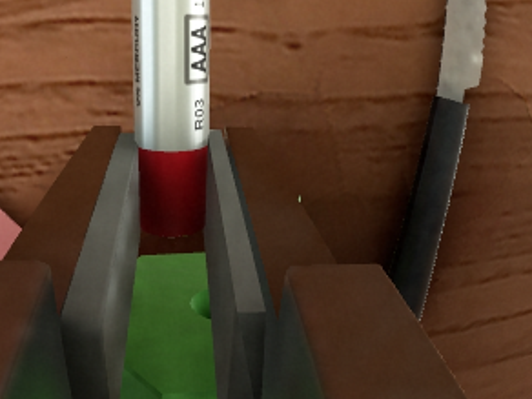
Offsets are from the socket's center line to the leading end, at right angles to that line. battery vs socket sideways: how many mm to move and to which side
9.2 mm, right
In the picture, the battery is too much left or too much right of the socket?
Too much left
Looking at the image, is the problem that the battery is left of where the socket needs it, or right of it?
It's left of it.
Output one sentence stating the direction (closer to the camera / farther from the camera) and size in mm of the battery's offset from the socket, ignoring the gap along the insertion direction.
The battery is 7.5 mm closer to the camera.
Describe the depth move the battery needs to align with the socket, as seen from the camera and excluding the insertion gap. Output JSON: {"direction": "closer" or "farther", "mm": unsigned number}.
{"direction": "farther", "mm": 7.5}
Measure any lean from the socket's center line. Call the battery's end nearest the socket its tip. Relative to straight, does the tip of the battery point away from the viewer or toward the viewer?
away
